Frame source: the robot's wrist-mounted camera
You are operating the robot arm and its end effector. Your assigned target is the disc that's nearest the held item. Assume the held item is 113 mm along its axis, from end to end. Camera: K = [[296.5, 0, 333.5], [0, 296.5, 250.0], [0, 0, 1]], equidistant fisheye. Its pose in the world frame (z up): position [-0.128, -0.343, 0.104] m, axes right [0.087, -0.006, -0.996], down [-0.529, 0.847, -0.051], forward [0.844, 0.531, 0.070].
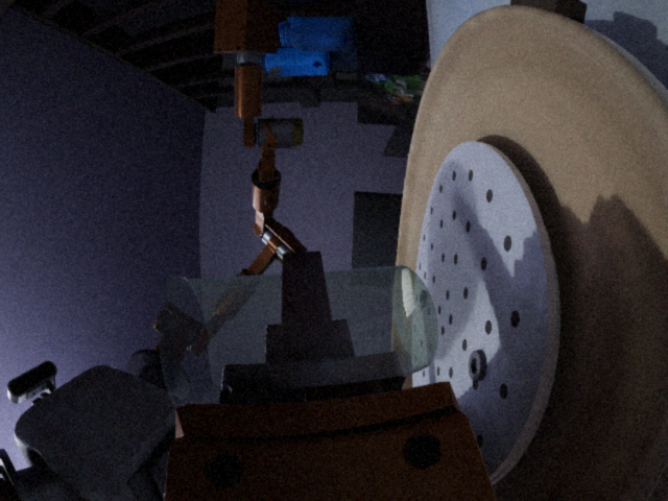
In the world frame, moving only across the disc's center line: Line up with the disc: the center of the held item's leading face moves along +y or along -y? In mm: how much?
7.3 mm -y

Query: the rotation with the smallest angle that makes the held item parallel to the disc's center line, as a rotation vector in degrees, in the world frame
[1, 20, 0]

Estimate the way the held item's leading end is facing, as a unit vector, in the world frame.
[0.34, -0.02, -0.94]

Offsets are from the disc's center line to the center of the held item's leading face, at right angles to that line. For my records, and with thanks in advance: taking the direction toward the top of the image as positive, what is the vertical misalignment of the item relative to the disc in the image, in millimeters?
-1.2 mm

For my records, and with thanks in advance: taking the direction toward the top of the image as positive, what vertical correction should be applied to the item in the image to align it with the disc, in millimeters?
+1.2 mm

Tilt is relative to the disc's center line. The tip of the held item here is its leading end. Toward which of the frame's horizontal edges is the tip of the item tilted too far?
Toward the top edge

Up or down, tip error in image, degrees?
Up 14°

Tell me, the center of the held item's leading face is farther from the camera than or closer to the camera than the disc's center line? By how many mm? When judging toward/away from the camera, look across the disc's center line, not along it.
9.3 mm farther

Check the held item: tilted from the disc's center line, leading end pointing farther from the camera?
Yes

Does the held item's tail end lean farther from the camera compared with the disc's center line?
No

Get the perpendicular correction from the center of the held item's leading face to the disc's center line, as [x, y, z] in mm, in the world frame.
[-5.9, -7.3, 0.0]

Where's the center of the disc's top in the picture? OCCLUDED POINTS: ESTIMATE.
(444, 315)

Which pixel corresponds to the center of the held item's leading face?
(412, 317)

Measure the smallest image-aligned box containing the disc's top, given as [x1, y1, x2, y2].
[410, 141, 543, 489]

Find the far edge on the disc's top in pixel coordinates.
(411, 315)

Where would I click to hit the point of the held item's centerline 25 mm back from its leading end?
(368, 327)

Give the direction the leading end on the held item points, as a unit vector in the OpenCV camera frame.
[0.97, -0.15, 0.21]

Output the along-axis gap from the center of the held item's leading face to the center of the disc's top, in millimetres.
14.9

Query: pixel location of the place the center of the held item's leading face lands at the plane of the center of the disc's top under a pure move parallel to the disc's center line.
(439, 317)

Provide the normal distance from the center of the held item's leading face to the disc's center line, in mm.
9.4
